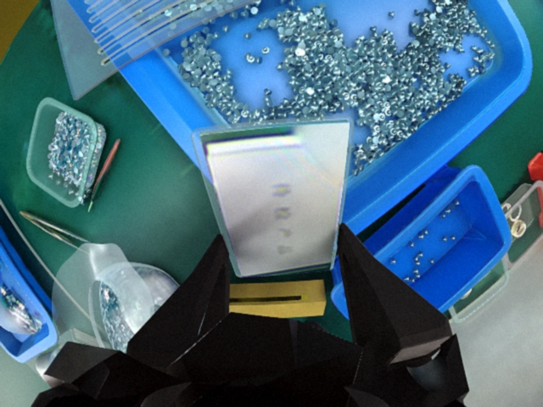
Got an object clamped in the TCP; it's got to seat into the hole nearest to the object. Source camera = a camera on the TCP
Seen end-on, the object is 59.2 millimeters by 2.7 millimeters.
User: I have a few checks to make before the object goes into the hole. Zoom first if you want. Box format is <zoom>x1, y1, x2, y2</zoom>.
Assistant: <zoom>130, 40, 450, 360</zoom>
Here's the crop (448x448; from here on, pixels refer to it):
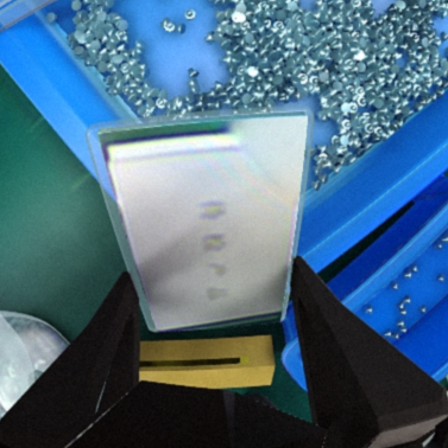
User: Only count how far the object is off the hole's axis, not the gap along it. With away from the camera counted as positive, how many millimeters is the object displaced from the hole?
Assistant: -6 mm
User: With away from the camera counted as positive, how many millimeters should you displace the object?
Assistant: 6 mm
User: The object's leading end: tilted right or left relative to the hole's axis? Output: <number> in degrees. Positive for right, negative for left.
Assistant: 0
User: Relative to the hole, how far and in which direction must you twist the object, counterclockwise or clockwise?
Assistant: Twist it 2° clockwise.
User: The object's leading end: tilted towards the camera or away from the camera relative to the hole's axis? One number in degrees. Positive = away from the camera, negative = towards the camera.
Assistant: -1
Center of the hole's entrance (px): (184, 363)
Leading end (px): (216, 326)
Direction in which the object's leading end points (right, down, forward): [0.08, 0.70, 0.71]
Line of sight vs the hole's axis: 24°
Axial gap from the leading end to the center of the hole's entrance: 46 mm
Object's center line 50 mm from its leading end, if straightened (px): (210, 253)
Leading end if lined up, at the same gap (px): (173, 322)
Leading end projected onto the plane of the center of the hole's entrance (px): (220, 366)
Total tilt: 2°
